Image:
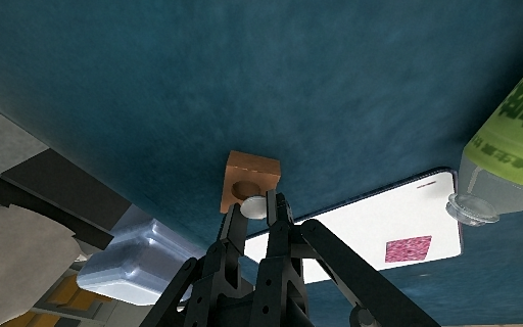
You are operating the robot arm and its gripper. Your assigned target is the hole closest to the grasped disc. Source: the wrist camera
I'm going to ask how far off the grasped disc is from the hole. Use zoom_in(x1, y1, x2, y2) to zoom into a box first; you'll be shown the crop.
zoom_in(200, 160, 310, 270)
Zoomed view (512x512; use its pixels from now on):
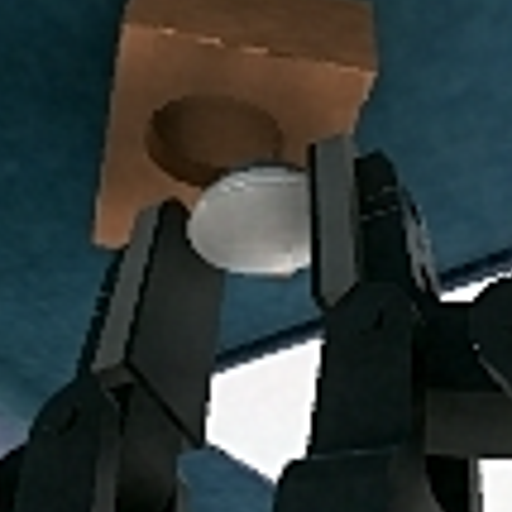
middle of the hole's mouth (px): (215, 145)
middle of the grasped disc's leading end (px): (264, 191)
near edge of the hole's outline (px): (219, 94)
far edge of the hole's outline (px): (211, 190)
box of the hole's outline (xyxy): [144, 94, 286, 191]
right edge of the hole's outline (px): (285, 153)
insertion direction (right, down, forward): [0.04, -0.62, 0.78]
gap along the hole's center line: 15.0 mm
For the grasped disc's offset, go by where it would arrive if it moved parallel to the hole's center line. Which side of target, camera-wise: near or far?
Near.
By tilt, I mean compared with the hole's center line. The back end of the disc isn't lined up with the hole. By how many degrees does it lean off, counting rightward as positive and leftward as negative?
+7°
